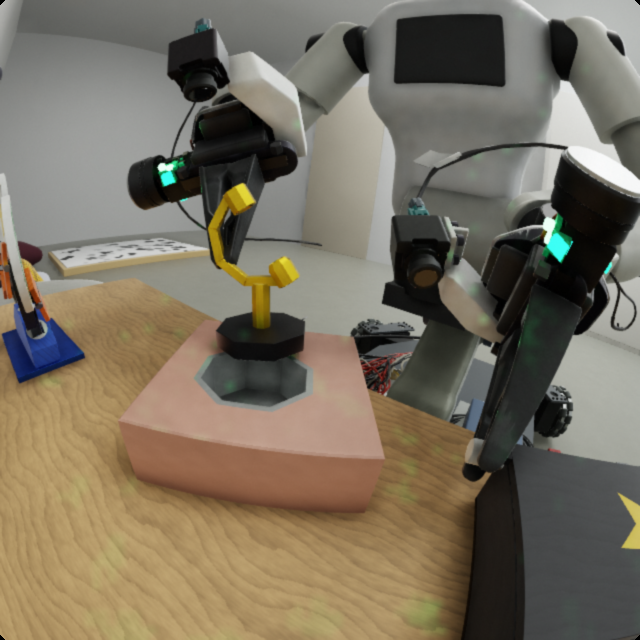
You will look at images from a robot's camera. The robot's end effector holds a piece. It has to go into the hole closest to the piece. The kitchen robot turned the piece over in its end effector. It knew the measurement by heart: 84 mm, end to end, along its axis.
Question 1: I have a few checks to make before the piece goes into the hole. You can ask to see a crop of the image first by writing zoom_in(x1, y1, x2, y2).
zoom_in(130, 90, 450, 410)
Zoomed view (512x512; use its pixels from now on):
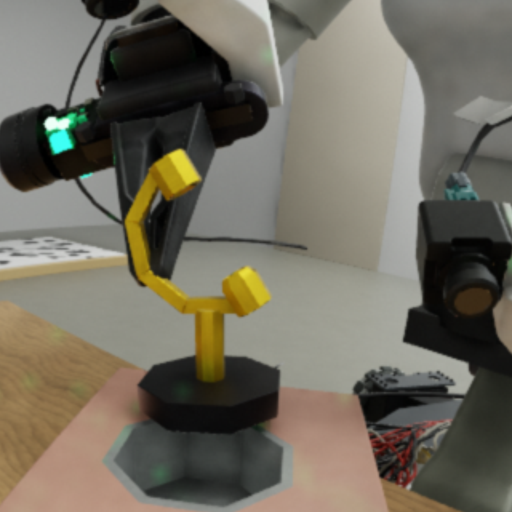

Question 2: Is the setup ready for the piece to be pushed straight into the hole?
No. Swing the piece's rear end 4.6° right, pivoting on its leading end. Move the piece 2.5 mm left and 30.5 mm toward the camera. Then slide it straight in.
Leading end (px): [211, 404]
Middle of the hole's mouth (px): [201, 454]
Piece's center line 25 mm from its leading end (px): [209, 333]
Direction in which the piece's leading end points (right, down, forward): [-0.04, 0.94, 0.34]
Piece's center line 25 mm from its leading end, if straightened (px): [215, 334]
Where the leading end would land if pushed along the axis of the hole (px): [211, 408]
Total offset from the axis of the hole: 30.6 mm
